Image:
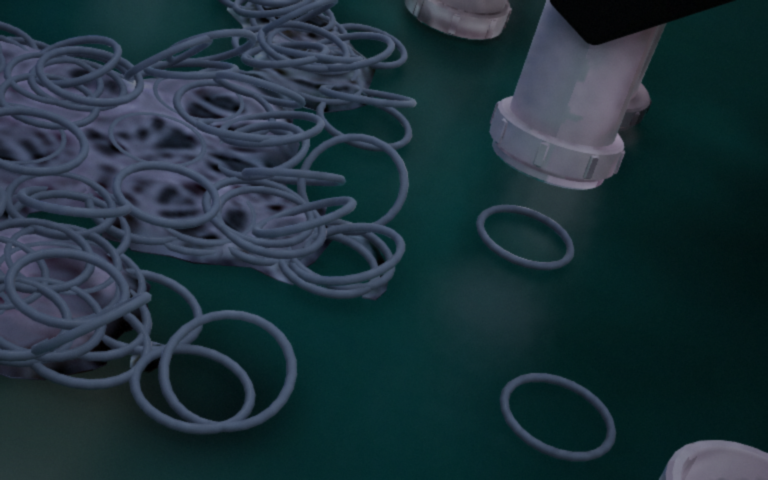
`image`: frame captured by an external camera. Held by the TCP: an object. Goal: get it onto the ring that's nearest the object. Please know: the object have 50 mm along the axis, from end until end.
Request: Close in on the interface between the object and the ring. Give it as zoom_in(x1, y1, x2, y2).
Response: zoom_in(400, 30, 710, 340)
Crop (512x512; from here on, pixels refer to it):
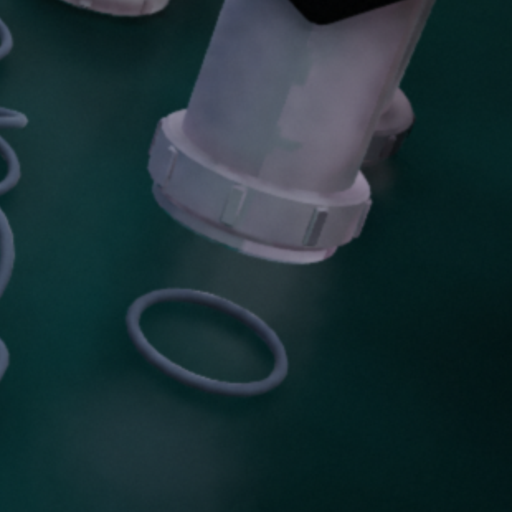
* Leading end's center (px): [242, 221]
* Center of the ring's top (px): [209, 336]
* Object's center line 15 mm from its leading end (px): [278, 122]
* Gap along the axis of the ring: 0.0191 m
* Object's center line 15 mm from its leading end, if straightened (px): [279, 129]
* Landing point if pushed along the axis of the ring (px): [198, 331]
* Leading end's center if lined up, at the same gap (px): [253, 226]

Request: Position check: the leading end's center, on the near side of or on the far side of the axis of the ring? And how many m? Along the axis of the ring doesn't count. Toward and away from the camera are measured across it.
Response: Far side, 0.0002 m

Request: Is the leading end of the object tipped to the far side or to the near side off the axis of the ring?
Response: Near side

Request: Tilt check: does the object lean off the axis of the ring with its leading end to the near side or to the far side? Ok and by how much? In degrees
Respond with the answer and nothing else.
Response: Near side, 9 degrees
